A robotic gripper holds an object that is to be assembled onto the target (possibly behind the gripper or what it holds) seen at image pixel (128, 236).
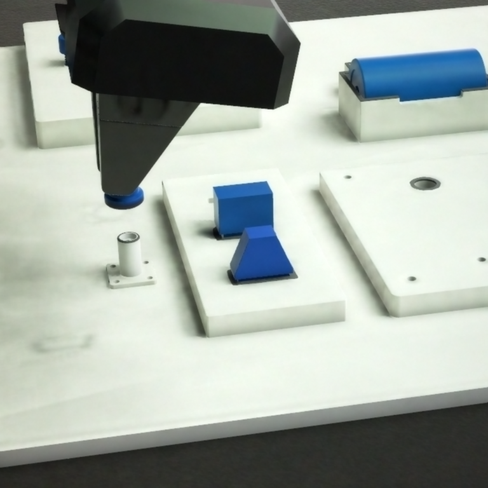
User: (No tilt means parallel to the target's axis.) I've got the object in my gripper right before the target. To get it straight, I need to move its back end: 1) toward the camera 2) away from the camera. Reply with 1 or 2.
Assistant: 2
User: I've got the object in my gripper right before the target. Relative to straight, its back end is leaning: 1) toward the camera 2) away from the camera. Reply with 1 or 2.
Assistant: 1
